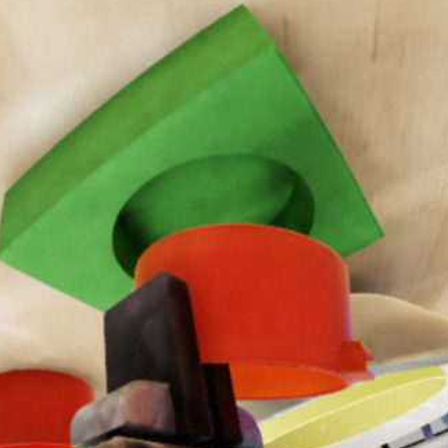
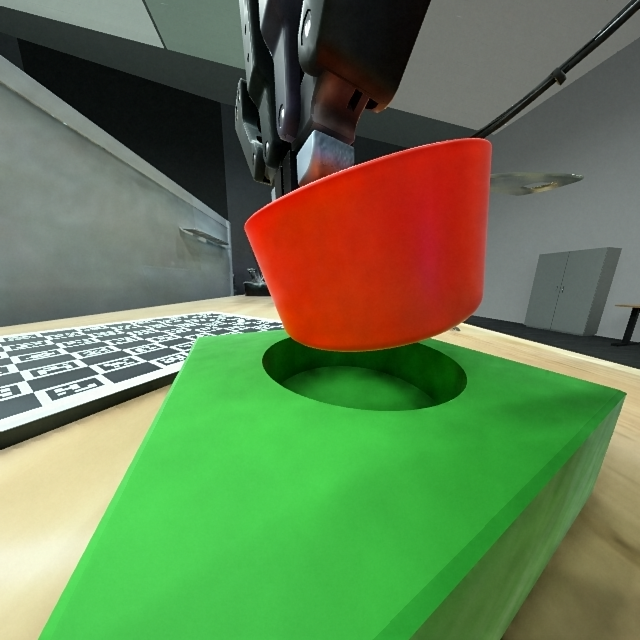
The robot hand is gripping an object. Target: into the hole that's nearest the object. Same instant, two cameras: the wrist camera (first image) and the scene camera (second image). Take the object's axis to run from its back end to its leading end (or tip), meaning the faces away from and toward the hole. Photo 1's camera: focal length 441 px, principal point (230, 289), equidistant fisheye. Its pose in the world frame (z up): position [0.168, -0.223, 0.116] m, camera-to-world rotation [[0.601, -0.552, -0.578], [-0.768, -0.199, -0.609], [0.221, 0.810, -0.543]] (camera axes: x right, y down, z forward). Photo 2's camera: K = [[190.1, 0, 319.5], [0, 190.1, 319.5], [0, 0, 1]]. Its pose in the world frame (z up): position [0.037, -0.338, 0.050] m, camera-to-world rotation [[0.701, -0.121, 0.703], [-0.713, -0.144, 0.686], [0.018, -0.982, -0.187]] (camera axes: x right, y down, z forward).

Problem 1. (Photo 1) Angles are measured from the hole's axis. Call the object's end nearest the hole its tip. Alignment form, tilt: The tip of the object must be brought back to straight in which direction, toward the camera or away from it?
The tip must be brought back 10° away from the camera.
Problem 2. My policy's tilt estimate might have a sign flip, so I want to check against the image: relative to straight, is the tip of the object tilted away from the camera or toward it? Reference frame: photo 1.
The tip is tilted toward the camera.
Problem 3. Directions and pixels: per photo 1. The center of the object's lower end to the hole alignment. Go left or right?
Left
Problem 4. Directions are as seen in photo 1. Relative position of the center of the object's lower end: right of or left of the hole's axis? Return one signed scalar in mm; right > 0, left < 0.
+4.4
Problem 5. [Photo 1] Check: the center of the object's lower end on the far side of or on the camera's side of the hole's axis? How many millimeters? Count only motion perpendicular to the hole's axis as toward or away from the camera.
0.8 mm to the camera's side
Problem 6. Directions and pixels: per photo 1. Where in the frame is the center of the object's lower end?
(242, 271)
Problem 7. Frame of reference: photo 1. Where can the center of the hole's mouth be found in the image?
(216, 235)
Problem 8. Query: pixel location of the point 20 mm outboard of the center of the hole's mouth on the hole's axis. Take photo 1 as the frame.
(230, 286)
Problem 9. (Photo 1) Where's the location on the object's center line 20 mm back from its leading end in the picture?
(240, 337)
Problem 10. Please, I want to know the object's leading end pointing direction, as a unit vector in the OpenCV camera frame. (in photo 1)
[0.03, -0.93, 0.37]
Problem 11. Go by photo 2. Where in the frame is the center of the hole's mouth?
(355, 352)
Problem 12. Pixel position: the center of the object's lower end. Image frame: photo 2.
(369, 307)
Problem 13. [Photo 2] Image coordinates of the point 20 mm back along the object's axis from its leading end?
(359, 249)
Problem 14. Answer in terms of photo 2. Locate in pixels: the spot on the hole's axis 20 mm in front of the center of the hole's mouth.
(358, 298)
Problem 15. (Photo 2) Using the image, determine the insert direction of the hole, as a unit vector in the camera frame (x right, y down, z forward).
[-0.02, 0.98, 0.19]
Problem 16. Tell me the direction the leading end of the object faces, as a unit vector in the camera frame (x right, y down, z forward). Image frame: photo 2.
[0.25, 0.90, 0.36]
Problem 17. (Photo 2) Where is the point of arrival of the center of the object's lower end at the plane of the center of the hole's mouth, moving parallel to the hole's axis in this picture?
(366, 351)
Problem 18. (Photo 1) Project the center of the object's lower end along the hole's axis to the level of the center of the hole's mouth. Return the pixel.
(229, 230)
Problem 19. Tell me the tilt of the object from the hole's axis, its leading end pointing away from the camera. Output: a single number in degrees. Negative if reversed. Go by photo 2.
+14
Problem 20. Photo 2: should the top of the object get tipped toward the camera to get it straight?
no
